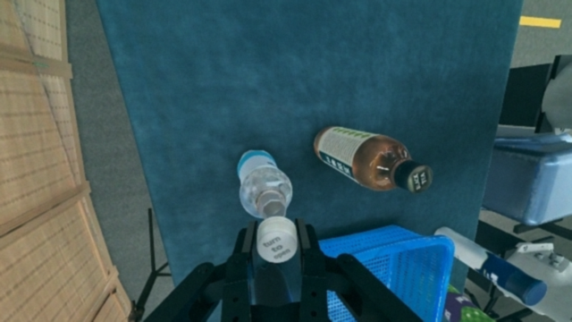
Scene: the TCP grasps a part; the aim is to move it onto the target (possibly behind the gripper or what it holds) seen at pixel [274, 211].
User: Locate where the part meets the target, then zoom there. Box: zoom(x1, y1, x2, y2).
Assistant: zoom(230, 180, 330, 280)
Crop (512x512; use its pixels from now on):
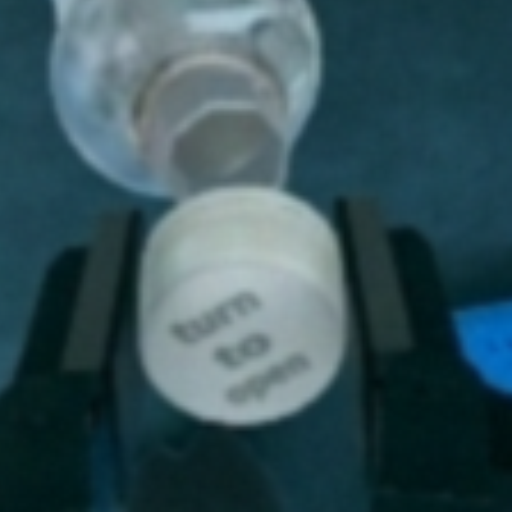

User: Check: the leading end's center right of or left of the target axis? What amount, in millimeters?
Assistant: Left, 4.1 mm

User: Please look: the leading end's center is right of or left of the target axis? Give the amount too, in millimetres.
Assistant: Left, 4.1 mm

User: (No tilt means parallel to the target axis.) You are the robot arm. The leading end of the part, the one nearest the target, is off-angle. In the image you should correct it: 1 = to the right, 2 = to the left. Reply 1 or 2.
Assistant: 2

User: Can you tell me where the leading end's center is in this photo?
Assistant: (242, 268)

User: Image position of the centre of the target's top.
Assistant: (227, 160)

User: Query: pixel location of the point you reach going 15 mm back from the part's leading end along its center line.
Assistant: (242, 340)

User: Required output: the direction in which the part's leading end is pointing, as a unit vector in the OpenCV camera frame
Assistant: [-0.04, -0.35, 0.93]

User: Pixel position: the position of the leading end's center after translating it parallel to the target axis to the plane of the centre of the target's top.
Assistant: (204, 163)

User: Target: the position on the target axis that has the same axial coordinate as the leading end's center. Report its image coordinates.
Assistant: (269, 264)
